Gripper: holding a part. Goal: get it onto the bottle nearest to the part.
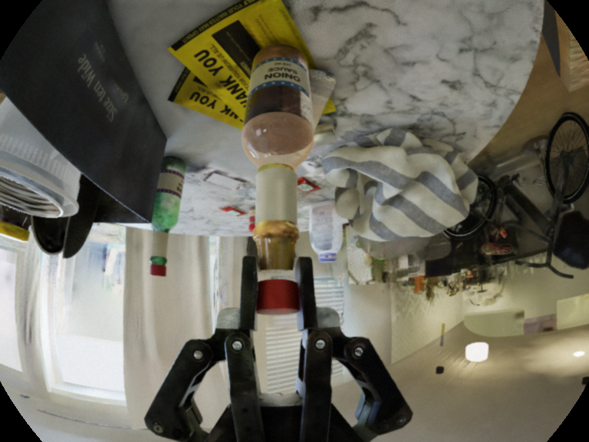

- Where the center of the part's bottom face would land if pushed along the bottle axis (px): (275,270)

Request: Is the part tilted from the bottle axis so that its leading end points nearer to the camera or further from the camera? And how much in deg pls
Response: 15° further

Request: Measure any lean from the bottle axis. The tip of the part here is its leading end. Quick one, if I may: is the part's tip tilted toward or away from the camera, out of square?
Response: Away
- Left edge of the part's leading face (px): (253,285)
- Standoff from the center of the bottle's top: 8.0 mm
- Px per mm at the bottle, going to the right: 1.8
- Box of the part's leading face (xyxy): [254, 278, 297, 290]
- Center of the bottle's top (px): (276,270)
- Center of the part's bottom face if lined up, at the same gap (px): (276,285)
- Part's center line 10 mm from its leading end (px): (276,303)
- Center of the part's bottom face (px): (276,285)
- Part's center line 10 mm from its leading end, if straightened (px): (276,303)
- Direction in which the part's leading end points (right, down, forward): [-0.05, -0.85, 0.52]
